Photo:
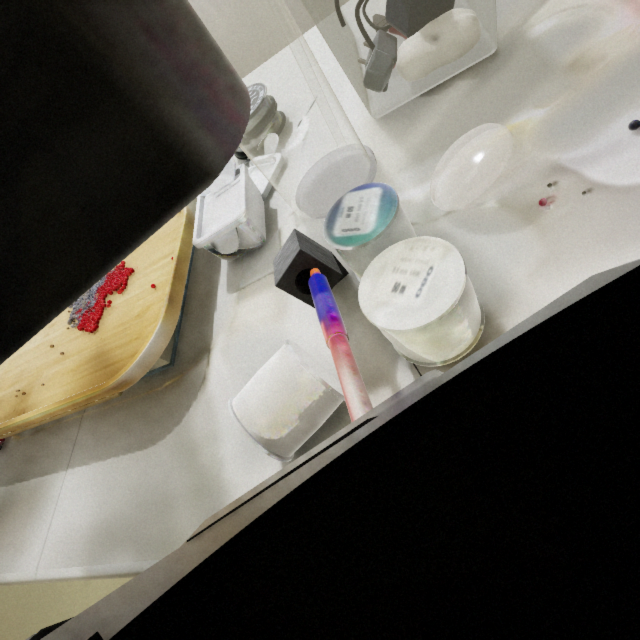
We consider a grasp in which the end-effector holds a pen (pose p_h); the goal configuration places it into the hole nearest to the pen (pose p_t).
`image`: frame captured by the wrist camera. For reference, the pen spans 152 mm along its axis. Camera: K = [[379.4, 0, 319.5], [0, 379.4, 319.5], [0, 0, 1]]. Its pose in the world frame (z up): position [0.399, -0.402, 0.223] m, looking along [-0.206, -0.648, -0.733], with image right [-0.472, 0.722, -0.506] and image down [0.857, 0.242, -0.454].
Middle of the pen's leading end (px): [314, 271]
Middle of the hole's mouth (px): [309, 281]
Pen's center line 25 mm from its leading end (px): [322, 294]
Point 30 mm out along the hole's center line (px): [315, 305]
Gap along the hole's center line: 0.30 cm
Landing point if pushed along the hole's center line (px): [314, 269]
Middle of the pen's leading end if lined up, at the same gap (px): [309, 283]
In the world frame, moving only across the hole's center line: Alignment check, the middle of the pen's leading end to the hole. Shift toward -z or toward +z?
-z
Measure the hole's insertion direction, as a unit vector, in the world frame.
[-0.53, -0.77, -0.35]
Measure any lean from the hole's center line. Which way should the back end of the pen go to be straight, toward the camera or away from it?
Toward the camera, by 5°.
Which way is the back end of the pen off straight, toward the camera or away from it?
Away from the camera, by 5°.
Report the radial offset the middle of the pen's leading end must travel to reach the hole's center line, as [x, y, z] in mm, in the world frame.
[6.2, -2.5, -3.8]
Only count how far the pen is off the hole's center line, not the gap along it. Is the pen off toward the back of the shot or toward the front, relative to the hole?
Toward the front
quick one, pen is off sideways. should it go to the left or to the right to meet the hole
to the left
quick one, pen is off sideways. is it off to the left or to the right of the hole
to the right
